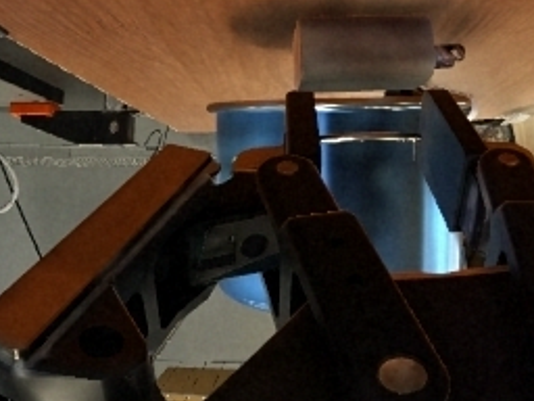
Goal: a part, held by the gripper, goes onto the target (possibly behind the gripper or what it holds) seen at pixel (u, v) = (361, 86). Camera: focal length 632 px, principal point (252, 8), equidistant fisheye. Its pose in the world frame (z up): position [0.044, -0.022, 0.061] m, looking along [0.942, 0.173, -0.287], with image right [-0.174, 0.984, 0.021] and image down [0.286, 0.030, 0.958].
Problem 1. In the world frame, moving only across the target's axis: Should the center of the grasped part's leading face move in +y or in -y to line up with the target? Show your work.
Move right ≈ 8.7 mm, along [-0.33, 0.94, 0.00]
Move away from the camera ≈ -1.7 mm, along [0.94, 0.33, 0.00]
y: 8.7 × 0.94 + -1.7 × 0.33 = 7.6 mm
So: +y

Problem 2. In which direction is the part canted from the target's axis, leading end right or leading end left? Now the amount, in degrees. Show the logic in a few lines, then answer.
Leading end at (338, 103)
30 mm back along its center line: (339, 184)
If it were straight, that would be at (342, 184)
The difference has a component of 2.8 px left
At about 2.75 px/mm, that's 2.8 / 2.75 = 1.0 mm
Its back end leans asin(1.0 / 30) = 2° that way, so its leading end points right
So: Right, 2 deg

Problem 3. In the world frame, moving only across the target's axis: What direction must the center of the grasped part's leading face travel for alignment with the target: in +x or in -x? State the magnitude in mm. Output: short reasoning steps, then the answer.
Move right ≈ 8.7 mm, along [-0.33, 0.94, 0.00]
Move away from the camera ≈ -1.7 mm, along [0.94, 0.33, 0.00]
x: 8.7 × -0.33 + -1.7 × 0.94 = -4.5 mm
So: -x, 4.5 mm

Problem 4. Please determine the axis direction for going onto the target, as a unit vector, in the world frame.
[0.00, 0.00, -1.00]

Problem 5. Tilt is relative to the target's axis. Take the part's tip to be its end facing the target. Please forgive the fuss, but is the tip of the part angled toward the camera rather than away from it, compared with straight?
Yes

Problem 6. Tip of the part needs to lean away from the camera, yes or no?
Yes

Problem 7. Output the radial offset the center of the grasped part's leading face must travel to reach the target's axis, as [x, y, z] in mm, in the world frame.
[-4.5, 7.6, 0.0]

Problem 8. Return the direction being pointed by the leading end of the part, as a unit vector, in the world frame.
[-0.11, 0.00, -0.99]

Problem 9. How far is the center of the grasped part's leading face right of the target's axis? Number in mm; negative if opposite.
-8.7

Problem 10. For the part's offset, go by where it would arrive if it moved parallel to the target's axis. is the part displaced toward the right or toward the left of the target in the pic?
toward the left
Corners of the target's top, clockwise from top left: (299, 81), (435, 76), (414, 90), (294, 95)
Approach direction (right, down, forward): [-0.02, -0.96, 0.29]
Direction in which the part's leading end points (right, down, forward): [0.00, -0.98, 0.19]
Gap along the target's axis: 5.3 mm
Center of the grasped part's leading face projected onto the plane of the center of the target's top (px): (338, 89)
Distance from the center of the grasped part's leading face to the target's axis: 8.8 mm
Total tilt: 6 deg
